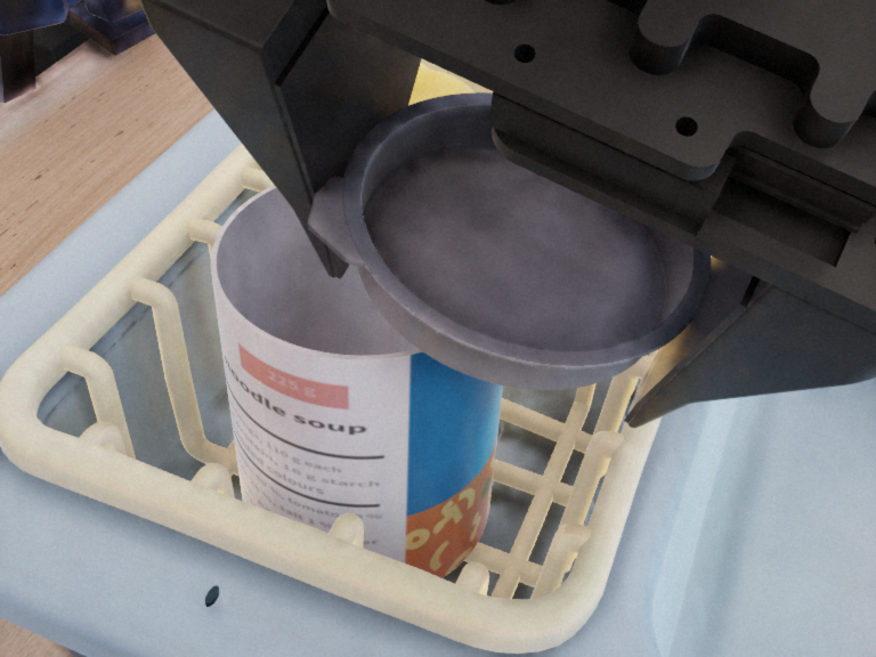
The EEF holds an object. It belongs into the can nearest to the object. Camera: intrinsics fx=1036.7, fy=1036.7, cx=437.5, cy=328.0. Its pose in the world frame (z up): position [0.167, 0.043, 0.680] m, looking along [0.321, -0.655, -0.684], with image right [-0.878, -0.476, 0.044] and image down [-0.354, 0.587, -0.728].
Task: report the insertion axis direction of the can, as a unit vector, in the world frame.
[0.00, 0.00, -1.00]

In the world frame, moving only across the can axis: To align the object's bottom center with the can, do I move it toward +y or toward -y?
-y

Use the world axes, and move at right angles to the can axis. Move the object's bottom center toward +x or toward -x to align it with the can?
+x

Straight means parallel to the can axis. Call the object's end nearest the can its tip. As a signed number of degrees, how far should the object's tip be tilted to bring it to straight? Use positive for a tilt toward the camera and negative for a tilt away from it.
+7°

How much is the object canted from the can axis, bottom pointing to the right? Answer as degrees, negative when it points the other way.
-9

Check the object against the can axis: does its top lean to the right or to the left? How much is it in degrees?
right, 9°

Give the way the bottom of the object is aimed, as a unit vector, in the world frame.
[0.19, -0.03, -0.98]

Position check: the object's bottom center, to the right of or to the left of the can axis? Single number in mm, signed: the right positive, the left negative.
28.8

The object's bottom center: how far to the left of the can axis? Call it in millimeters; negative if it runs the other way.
-28.8

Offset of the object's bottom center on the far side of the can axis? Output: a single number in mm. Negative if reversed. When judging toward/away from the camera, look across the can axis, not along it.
-16.8

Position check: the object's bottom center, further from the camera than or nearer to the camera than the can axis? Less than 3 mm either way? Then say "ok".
nearer
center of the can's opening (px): (365, 253)
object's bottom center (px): (513, 259)
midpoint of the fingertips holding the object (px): (487, 322)
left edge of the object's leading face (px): (354, 232)
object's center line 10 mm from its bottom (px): (528, 221)
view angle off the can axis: 51°
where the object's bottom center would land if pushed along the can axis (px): (506, 316)
